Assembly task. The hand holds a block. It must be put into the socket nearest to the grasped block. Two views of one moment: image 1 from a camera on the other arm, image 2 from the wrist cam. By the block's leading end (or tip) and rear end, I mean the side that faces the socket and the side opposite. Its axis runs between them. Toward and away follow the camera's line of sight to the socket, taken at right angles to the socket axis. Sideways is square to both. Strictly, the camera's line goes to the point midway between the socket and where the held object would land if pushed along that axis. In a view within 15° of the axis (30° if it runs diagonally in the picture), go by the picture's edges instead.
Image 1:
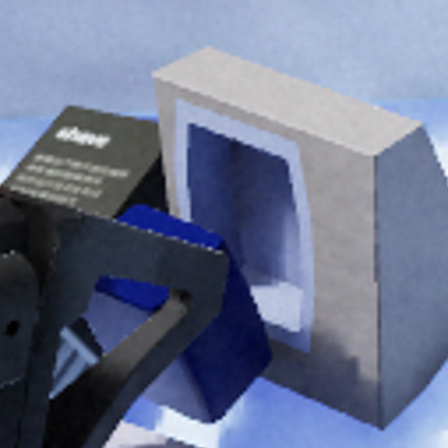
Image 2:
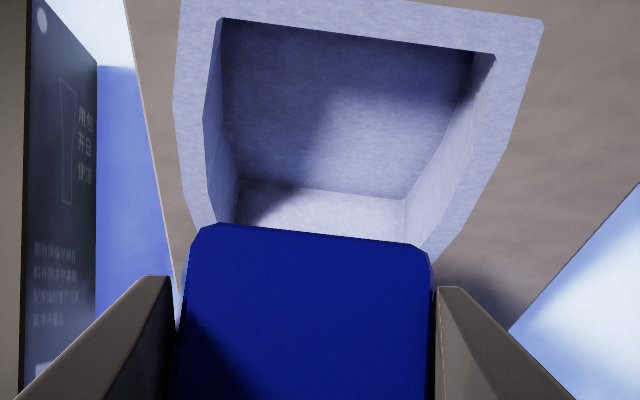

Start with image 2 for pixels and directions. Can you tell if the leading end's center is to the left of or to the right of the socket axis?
left
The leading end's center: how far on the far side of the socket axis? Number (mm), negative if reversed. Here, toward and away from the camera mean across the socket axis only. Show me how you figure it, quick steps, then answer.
Image 2: leading end at (298, 267), socket at (331, 174)
Image 1: leading end at (210, 281), socket at (244, 230)
Let g be the gap along the axis, d the offset away from image 2's camera, and s the offset to the right in image 2
s ≈ -3.1 mm
In image 2 it looks 13.8 mm out along the axis: 0.83 g + 0.55 d + 0.01 s = 13.8
In image 1 it looks 5.9 mm across the axis (down is positive): 0.74 d + 0.67 s = 5.9
Solving: g = 9.5 mm, d = 10.8 mm
=> 10.8
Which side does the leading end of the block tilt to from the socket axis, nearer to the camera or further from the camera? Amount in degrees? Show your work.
If it were straight, the block would be seen about 64° from end-on
It's seen about 81° from end-on
Its rear end leans 81 - 64 = 17° further from the camera, so its leading end points nearer to the camera
=> 17° nearer
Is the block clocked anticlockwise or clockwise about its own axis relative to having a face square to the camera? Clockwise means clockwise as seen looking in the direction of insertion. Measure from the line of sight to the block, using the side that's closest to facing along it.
clockwise
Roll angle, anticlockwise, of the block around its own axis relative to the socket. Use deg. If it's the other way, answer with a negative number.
-2
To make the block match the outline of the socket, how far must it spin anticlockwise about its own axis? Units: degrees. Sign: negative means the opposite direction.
2
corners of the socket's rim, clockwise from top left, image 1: (180, 118), (295, 162), (305, 336), (199, 291)
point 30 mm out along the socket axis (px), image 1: (146, 294)
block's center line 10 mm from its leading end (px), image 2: (291, 337)
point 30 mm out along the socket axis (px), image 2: (310, 388)
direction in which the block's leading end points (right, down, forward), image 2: [0.09, -0.96, 0.26]
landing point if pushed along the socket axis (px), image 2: (305, 211)
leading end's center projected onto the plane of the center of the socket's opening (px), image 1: (239, 261)
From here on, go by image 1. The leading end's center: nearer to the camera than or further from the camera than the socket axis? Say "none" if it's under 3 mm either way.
further
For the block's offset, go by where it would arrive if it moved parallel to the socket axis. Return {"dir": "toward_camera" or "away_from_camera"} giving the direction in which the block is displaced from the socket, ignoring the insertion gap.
{"dir": "away_from_camera"}
